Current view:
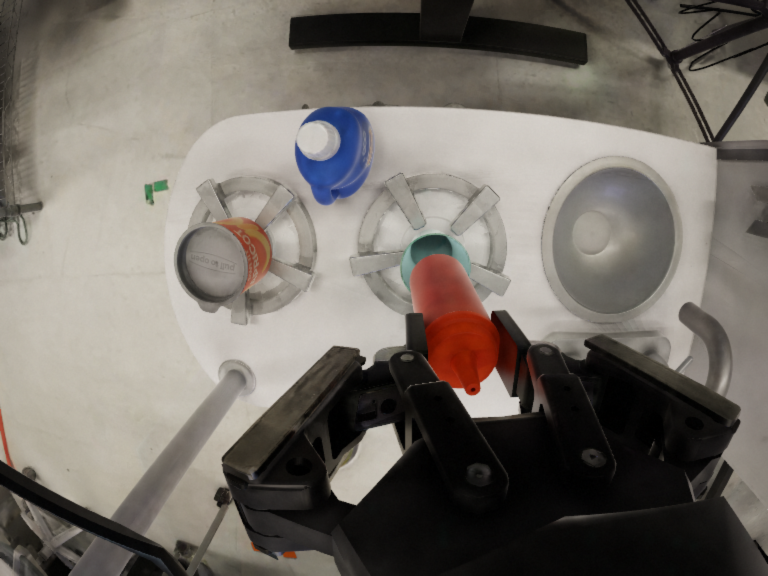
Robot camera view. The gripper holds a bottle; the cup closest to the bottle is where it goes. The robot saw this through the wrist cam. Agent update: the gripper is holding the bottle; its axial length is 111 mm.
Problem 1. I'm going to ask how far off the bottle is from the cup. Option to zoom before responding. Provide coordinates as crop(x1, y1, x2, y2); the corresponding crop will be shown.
crop(350, 190, 570, 410)
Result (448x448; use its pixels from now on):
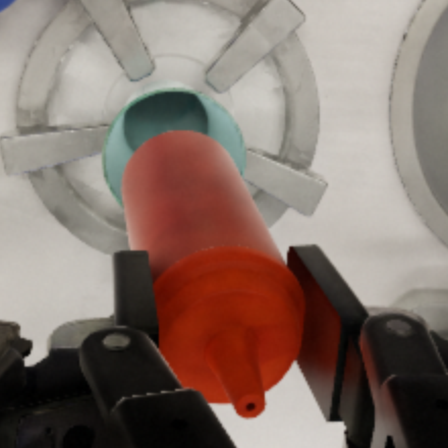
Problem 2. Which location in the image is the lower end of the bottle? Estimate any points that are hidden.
(179, 185)
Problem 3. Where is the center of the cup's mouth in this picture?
(174, 159)
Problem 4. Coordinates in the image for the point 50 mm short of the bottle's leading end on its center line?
(202, 256)
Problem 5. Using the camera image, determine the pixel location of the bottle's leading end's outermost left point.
(121, 185)
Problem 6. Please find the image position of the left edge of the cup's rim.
(104, 158)
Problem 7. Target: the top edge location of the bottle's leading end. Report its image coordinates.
(182, 128)
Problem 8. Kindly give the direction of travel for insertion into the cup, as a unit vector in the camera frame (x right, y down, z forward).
[0.07, -0.27, 0.96]
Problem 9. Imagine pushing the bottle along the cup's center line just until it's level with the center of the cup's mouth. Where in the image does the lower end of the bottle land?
(172, 159)
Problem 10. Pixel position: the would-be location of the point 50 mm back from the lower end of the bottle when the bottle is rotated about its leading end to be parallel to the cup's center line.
(193, 237)
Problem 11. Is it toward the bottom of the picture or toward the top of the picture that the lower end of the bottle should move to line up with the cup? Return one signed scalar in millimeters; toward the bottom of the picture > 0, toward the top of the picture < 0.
-0.1
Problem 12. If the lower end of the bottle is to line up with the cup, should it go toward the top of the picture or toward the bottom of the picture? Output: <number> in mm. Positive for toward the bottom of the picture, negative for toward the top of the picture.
-0.1
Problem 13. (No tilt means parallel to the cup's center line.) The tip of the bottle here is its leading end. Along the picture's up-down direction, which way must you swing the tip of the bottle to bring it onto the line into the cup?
Downward
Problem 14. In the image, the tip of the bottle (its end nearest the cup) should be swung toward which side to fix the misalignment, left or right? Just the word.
right
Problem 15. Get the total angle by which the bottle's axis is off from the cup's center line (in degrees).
6.5°
